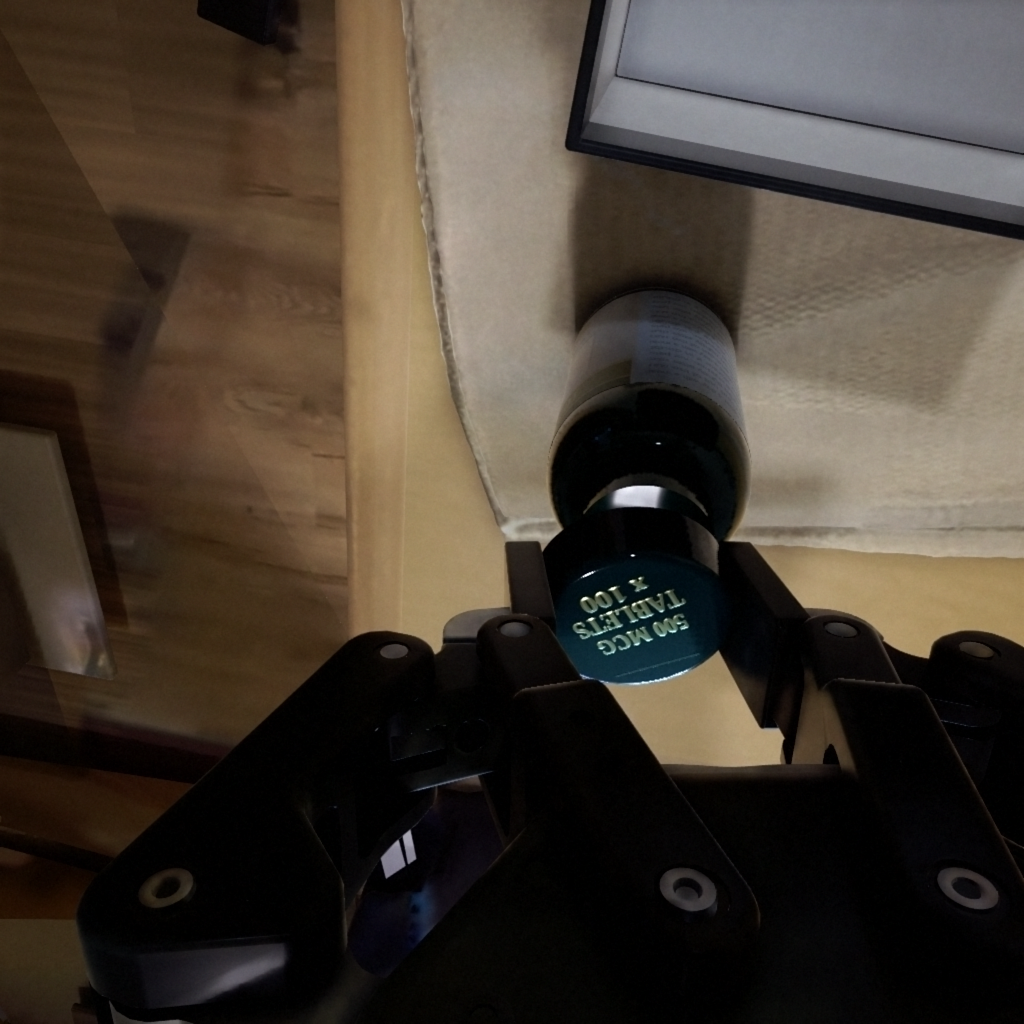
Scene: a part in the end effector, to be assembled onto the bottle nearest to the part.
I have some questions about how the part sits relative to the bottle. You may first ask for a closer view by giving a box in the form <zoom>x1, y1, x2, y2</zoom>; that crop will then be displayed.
<zoom>510, 410, 830, 730</zoom>
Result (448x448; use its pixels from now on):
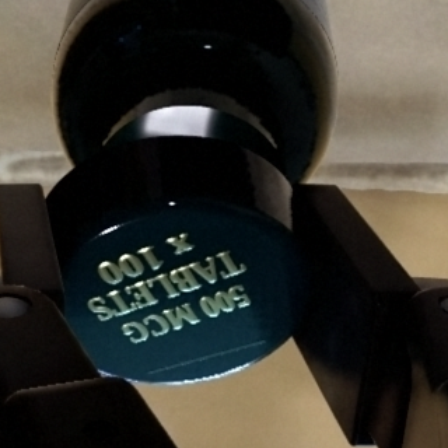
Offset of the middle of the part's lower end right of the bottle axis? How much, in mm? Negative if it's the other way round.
-3
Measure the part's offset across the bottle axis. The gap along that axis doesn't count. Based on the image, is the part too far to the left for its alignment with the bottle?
Yes
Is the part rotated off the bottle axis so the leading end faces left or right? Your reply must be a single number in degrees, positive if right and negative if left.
-8.2
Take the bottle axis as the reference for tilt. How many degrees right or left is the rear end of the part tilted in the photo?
8.2° right.
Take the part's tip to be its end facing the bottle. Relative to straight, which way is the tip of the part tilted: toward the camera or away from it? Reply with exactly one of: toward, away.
toward
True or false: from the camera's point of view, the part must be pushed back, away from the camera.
False
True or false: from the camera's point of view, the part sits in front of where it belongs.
False
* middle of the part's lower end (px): (165, 232)
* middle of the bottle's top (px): (188, 188)
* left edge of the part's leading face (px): (34, 238)
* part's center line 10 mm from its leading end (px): (172, 282)
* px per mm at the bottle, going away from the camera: 5.2
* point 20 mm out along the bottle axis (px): (185, 270)
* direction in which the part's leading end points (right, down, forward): [0.01, -0.65, 0.76]
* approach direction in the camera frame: [0.16, -0.55, 0.82]
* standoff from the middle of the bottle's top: 10 mm
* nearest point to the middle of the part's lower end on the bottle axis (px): (187, 228)
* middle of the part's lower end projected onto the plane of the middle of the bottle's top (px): (168, 192)
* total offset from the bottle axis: 3 mm
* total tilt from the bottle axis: 10.9 deg
